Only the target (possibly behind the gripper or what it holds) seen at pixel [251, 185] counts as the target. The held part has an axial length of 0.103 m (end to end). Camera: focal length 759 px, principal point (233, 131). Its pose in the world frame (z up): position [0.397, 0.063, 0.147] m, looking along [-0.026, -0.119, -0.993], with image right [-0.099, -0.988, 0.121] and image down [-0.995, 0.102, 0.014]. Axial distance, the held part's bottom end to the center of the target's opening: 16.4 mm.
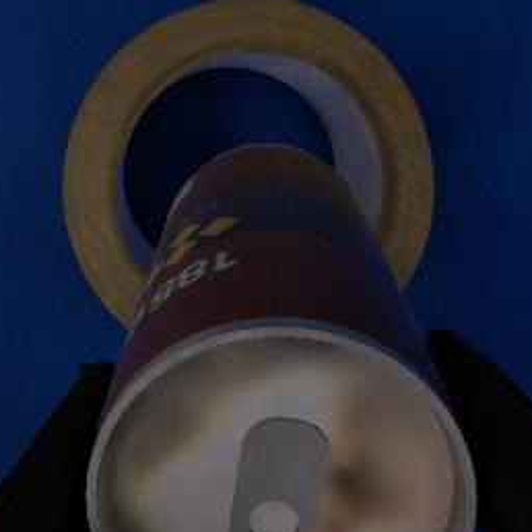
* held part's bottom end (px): (266, 236)
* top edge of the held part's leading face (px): (266, 143)
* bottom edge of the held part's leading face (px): (266, 324)
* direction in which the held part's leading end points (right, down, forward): [0.03, -0.21, 0.98]
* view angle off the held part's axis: 20°
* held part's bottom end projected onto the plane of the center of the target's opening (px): (256, 227)

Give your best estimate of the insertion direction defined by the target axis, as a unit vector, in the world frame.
[0.00, 0.00, -1.00]

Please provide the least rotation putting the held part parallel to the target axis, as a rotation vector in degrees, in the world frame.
[9, 11, 0]

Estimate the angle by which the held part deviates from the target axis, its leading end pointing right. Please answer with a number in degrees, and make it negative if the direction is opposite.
8

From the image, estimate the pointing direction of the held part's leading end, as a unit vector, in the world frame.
[0.18, -0.16, -0.97]

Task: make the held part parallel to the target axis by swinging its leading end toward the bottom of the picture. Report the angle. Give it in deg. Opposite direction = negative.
11

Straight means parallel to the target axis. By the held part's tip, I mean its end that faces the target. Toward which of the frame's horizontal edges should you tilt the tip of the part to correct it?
Toward the bottom edge

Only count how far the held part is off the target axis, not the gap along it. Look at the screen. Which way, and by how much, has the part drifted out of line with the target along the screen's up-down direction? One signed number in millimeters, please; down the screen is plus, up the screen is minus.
+12 mm
